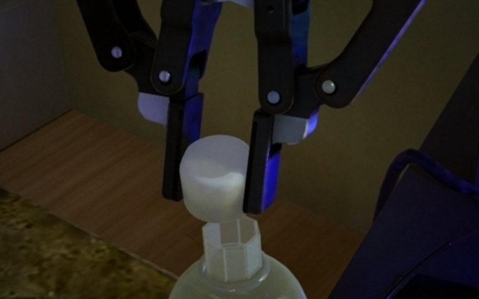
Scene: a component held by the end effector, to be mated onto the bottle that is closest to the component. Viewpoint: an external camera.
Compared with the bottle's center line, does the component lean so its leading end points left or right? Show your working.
Leading end at [221, 195]
10 mm back along its center line: [218, 176]
If it were straight, that would be at [219, 172]
The difference has a component of 1.2 px left
At about 2.76 px/mm, that's 1.2 / 2.76 = 0.4 mm
Its tail end leans asin(0.4 / 10) = 2° that way, so its leading end points right
Answer: Right
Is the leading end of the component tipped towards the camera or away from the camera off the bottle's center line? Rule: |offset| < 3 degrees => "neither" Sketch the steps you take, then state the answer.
If it were straight, the component would be seen about 54° from end-on
It's seen about 43° from end-on
Its tail end leans 54 - 43 = 11° towards the camera, so its leading end points away from the camera
Answer: Away
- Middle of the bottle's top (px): [231, 230]
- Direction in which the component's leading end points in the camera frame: [0.08, 0.71, 0.70]
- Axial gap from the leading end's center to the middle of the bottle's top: 16.7 mm
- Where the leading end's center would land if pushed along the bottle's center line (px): [223, 230]
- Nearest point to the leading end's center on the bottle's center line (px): [228, 195]
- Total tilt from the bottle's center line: 11 degrees
